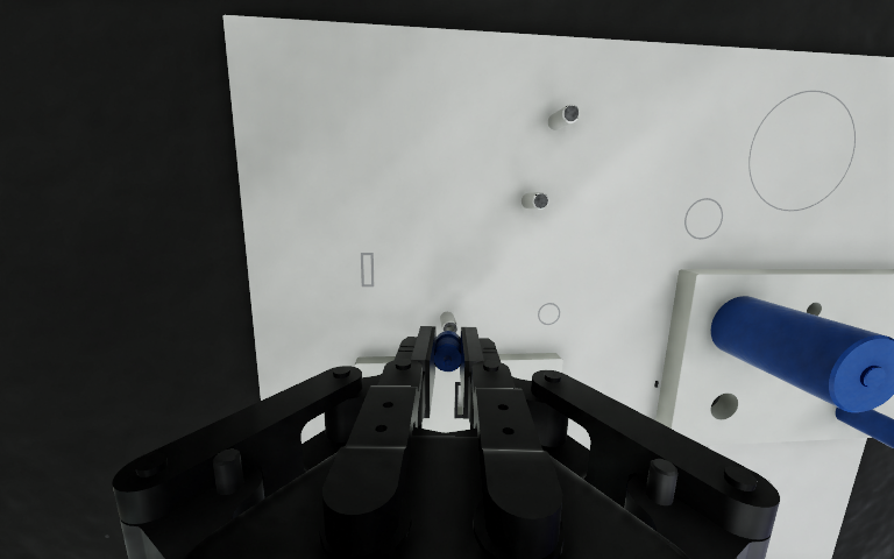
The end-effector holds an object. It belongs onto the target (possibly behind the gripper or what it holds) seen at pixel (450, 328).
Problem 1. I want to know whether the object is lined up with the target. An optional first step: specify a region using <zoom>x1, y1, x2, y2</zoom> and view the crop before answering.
<zoom>390, 280, 510, 400</zoom>
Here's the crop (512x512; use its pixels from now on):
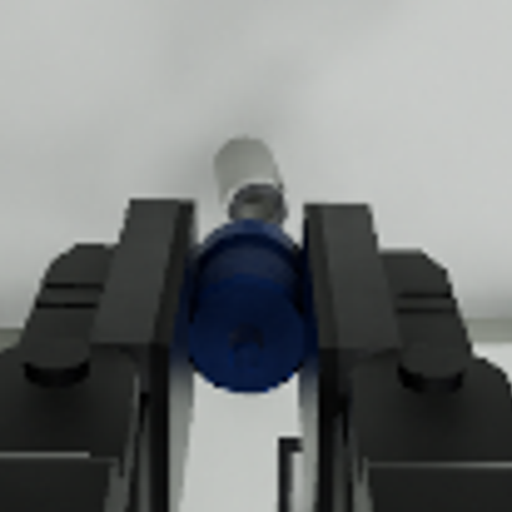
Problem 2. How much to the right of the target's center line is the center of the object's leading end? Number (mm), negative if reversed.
-3
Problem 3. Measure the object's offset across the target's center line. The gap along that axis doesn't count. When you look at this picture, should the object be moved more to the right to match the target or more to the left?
right
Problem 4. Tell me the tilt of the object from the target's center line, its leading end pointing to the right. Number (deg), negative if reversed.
6
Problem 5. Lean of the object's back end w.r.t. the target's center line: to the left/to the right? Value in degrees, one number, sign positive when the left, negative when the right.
6
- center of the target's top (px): (257, 210)
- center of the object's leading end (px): (248, 272)
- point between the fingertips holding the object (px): (247, 318)
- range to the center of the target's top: 18.6 cm
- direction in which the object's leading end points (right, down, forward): [0.01, -0.22, 0.98]
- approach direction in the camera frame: [-0.09, -0.21, 0.97]
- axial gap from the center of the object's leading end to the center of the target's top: 18 mm
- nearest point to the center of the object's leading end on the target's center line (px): (275, 270)
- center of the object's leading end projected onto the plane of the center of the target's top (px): (233, 212)
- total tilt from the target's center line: 6°
